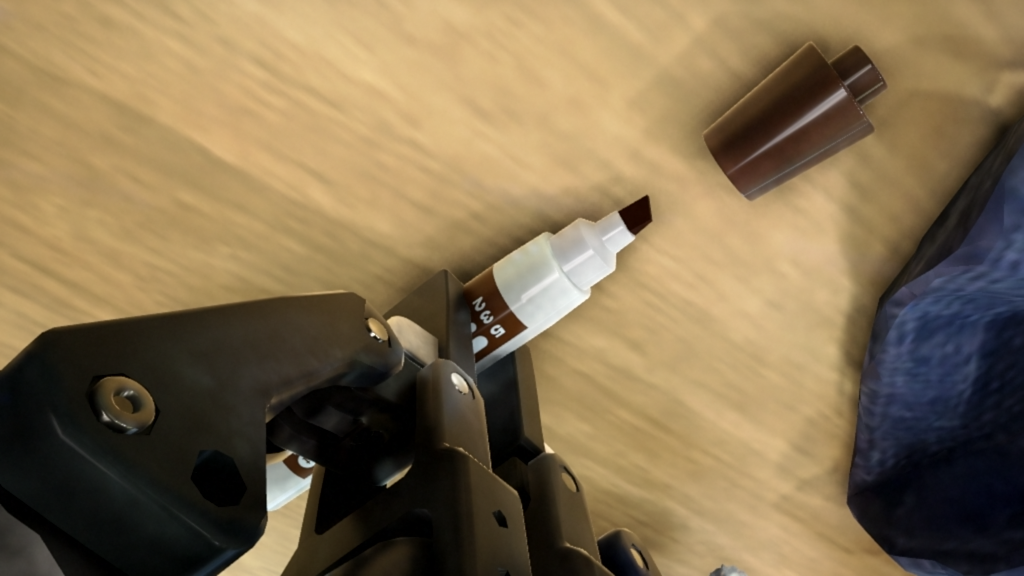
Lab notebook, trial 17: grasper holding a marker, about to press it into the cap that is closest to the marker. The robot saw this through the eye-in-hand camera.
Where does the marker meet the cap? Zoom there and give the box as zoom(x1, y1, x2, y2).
zoom(580, 80, 860, 360)
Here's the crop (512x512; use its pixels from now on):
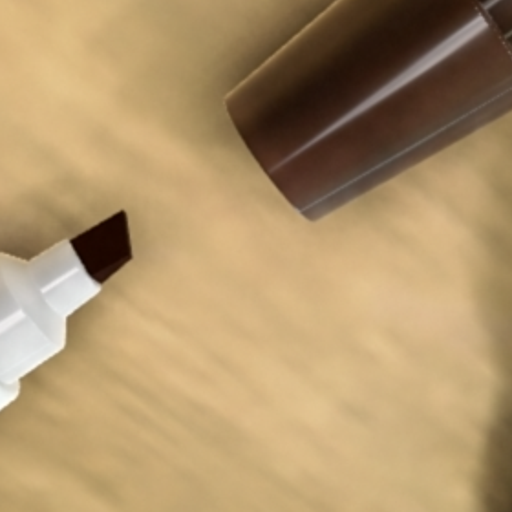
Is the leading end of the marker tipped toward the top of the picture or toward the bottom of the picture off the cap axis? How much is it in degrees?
Down, 1°
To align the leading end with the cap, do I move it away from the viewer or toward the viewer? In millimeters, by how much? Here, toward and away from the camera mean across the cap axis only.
Toward, 1.9 mm
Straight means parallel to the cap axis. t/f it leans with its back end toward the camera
true
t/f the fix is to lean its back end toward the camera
false
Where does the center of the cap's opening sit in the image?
(269, 160)
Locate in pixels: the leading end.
(133, 224)
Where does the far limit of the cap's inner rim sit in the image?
(276, 154)
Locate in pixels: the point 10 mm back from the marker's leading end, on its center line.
(55, 278)
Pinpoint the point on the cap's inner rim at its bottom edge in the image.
(310, 217)
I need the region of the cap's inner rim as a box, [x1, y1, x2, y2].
[227, 103, 310, 217]
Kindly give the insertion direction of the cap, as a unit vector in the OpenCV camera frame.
[0.73, -0.53, -0.42]
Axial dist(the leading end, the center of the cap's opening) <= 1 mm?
No
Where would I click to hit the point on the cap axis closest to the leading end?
(144, 247)
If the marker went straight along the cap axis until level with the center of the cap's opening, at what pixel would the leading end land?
(255, 137)
